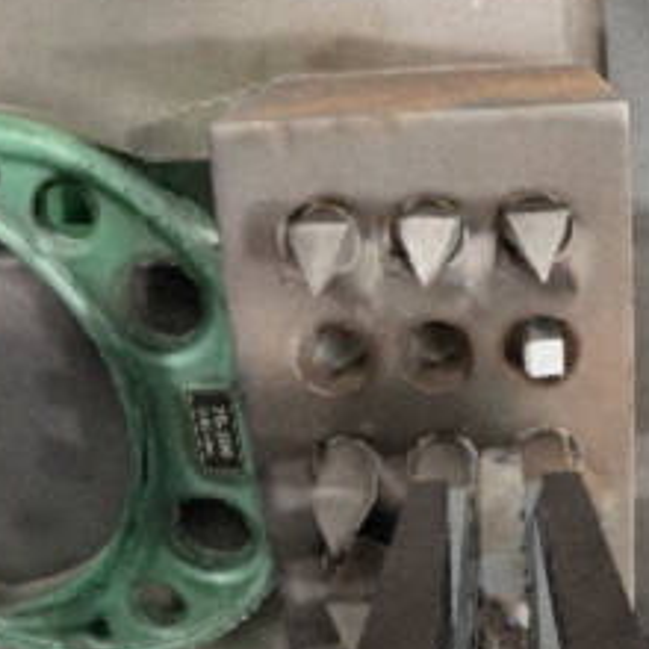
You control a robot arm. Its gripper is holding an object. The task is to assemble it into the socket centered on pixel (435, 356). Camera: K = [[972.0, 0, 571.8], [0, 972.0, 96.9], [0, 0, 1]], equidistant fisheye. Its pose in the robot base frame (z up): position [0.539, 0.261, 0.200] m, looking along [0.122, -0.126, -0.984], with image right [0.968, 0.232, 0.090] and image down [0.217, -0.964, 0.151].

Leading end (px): (499, 467)
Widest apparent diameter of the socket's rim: 74 px
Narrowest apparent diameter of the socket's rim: 67 px
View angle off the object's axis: 26°
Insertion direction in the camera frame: [-0.09, -0.15, 0.98]
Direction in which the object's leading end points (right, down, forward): [-0.08, -0.08, 0.99]
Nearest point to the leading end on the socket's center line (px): (426, 441)
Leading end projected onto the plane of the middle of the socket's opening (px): (495, 378)
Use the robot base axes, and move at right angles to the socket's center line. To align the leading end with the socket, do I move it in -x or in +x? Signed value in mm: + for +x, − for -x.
-10.2
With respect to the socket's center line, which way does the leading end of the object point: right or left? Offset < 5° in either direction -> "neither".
neither
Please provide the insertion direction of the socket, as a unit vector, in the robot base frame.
[0.00, 0.00, -1.00]
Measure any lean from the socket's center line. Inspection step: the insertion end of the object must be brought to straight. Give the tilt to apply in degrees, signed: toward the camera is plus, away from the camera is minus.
4°
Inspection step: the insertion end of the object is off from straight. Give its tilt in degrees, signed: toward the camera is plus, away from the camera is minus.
-4°
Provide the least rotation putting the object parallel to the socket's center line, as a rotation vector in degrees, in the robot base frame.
[4, 2, 0]
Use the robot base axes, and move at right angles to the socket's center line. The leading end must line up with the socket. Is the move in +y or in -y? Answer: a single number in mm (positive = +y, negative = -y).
1.9
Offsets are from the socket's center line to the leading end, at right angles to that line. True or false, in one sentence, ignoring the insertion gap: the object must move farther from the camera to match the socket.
False, it must not move farther from the camera.
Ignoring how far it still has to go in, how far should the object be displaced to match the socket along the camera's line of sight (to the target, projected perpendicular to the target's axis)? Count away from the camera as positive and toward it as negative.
-3.6 mm
